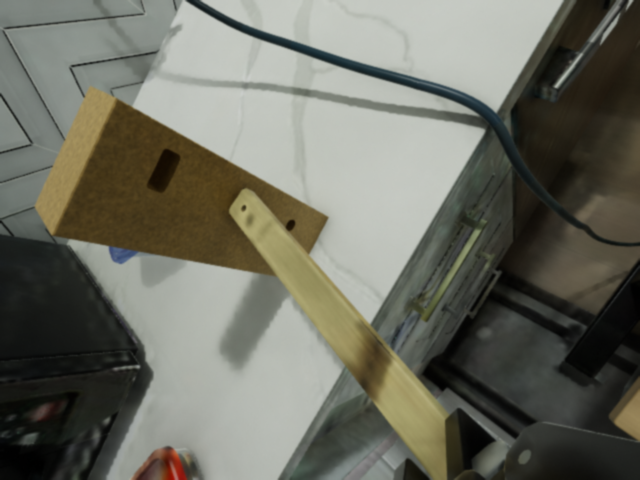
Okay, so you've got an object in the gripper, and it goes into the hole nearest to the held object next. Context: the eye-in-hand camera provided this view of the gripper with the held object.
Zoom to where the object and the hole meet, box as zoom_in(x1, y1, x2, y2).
zoom_in(180, 130, 340, 290)
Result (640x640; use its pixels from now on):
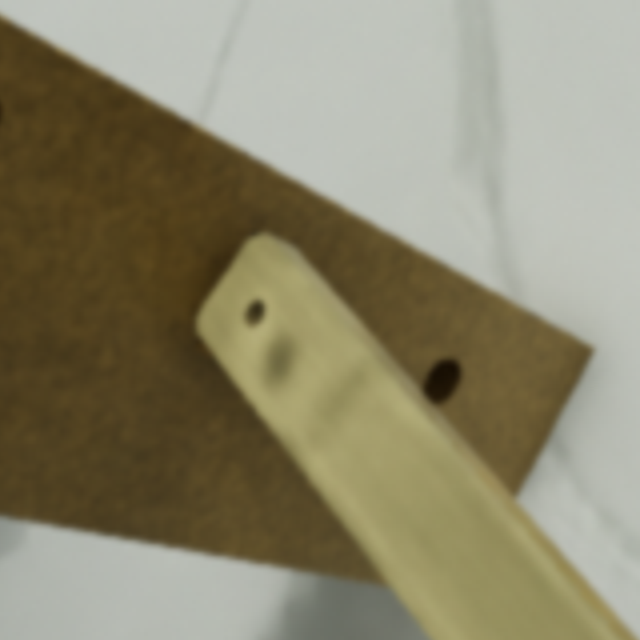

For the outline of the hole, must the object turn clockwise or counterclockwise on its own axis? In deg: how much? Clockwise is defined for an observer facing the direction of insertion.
0 degrees

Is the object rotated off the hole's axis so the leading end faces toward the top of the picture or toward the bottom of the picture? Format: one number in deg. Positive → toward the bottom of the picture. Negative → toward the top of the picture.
-13

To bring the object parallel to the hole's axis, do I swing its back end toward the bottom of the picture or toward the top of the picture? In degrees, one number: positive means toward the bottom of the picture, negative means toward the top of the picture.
-13

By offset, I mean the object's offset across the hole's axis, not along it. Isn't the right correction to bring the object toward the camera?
No

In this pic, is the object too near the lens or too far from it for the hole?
Too near
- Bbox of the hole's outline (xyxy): [197, 230, 291, 360]
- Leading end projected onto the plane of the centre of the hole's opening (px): [231, 275]

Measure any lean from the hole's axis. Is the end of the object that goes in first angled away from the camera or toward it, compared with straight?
away

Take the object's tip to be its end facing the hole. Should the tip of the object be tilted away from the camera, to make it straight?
No
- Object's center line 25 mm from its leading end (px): [300, 355]
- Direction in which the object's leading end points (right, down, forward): [-0.57, -0.58, 0.59]
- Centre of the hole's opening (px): [245, 297]
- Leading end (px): [239, 280]
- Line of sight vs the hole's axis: 41 degrees
